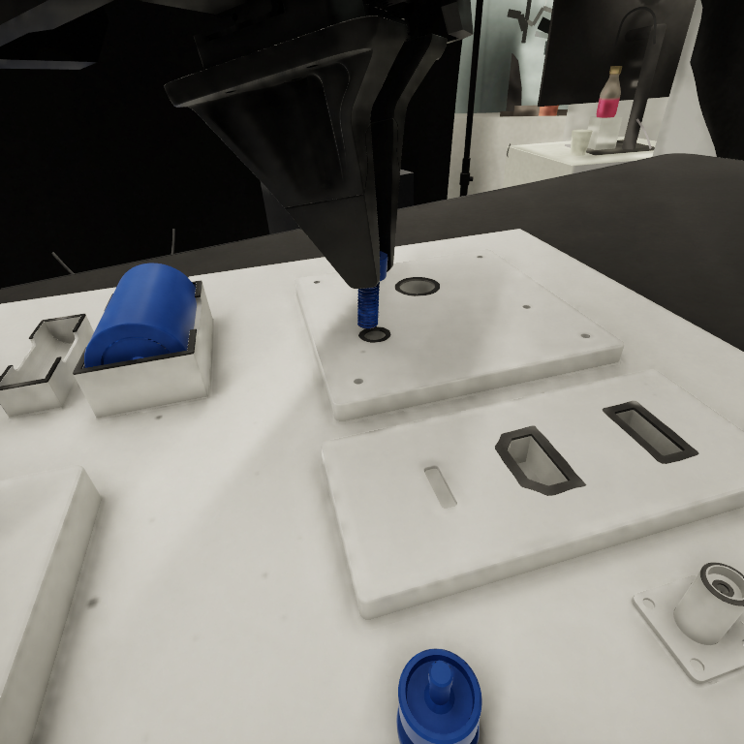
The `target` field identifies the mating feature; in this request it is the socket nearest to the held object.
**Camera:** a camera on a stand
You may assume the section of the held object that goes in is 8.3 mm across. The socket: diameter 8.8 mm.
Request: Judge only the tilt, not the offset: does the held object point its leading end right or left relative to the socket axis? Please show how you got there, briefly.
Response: Leading end at (367, 324)
10 mm back along its center line: (368, 301)
If it were straight, that would be at (366, 301)
The difference has a component of 2.3 px right
At about 2.58 px/mm, that's 2.3 / 2.58 = 0.9 mm
Its back end leans asin(0.9 / 10) = 5° that way, so its leading end points left
Answer: left
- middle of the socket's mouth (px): (374, 334)
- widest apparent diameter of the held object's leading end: 21 px
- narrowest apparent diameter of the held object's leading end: 10 px
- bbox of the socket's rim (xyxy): [364, 328, 385, 339]
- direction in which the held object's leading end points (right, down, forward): [-0.04, 0.83, 0.56]
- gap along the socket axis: 4.6 mm
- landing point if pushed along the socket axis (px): (368, 334)
